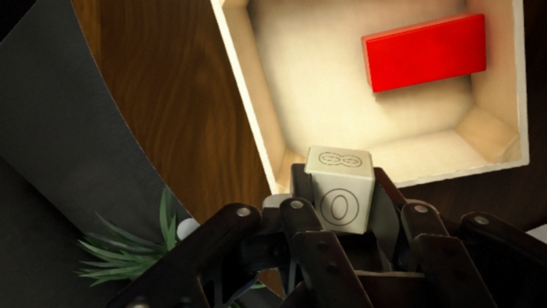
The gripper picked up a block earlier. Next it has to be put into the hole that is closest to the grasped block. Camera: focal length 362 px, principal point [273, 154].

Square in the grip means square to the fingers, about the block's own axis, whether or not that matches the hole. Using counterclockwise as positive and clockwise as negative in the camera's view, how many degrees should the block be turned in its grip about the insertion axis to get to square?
+10°

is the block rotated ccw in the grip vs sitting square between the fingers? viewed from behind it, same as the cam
no

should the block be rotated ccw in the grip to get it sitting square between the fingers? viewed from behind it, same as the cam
yes

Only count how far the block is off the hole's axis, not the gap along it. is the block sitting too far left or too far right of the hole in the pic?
too far left

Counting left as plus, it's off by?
3.1 mm

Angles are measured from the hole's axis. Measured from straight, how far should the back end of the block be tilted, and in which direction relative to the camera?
4°, away from the camera

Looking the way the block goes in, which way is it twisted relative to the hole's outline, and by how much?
Clockwise, 3°

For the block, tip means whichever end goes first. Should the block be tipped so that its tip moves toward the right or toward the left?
Its tip should move toward the right.

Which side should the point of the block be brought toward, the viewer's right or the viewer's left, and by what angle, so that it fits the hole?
The viewer's right, 15°

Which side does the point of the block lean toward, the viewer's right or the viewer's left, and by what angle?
The viewer's left, 15°
